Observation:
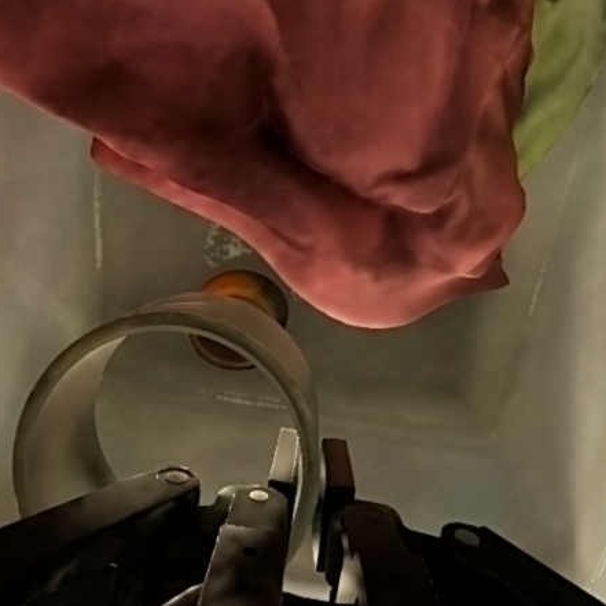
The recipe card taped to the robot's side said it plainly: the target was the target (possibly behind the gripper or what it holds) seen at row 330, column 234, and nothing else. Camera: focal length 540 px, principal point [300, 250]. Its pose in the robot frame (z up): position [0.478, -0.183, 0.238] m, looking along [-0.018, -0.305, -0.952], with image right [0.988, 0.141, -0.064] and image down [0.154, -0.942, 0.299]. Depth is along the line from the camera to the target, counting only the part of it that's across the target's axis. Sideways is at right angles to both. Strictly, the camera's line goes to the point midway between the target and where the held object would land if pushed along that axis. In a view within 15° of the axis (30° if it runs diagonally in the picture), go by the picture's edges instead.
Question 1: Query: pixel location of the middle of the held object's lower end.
[199, 413]
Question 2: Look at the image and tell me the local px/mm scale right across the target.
2.1
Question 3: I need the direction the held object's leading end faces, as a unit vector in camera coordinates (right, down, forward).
[0.02, -0.04, 1.00]
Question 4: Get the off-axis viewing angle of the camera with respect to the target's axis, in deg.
28
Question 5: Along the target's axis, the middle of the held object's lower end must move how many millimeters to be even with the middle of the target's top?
66.9 mm
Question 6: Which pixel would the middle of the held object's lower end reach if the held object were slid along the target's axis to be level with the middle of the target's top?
[233, 330]
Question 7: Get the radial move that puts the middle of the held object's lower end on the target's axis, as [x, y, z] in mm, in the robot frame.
[0.3, 0.3, 0.0]
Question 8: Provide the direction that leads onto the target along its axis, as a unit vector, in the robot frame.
[0.00, 0.00, -1.00]
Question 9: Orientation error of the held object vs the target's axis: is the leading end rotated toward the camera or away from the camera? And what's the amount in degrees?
15° away
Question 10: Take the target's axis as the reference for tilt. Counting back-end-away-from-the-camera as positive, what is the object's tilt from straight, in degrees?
-15 degrees
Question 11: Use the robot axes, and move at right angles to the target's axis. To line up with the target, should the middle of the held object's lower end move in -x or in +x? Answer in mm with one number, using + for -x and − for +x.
-0.3
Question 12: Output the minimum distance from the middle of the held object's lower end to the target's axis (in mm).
0.4
